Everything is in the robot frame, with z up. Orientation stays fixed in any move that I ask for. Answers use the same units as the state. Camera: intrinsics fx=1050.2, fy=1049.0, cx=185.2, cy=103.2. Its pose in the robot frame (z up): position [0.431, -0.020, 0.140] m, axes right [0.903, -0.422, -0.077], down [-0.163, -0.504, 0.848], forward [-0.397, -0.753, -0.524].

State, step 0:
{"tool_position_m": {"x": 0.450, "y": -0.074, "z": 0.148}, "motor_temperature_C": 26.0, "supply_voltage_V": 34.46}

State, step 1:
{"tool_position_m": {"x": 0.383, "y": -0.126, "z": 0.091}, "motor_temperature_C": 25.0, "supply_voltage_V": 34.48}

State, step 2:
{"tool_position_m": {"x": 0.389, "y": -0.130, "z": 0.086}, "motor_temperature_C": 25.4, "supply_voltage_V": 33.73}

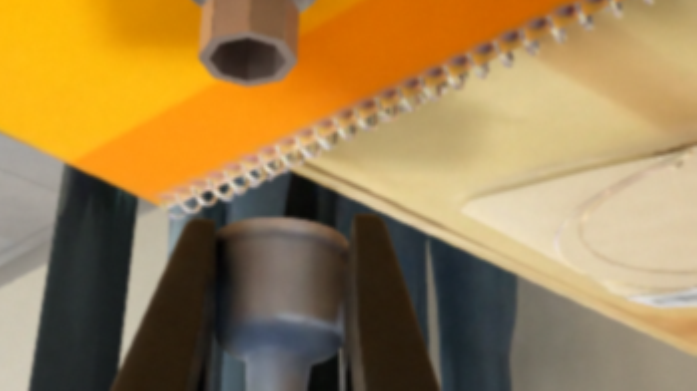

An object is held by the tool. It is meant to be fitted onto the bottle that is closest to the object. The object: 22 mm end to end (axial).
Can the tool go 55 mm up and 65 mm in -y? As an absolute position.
{"x": 0.389, "y": -0.195, "z": 0.141}
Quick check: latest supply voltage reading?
33.73 V
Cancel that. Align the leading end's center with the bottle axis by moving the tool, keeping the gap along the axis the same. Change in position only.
{"x": -0.002, "y": 0.009, "z": 0.000}
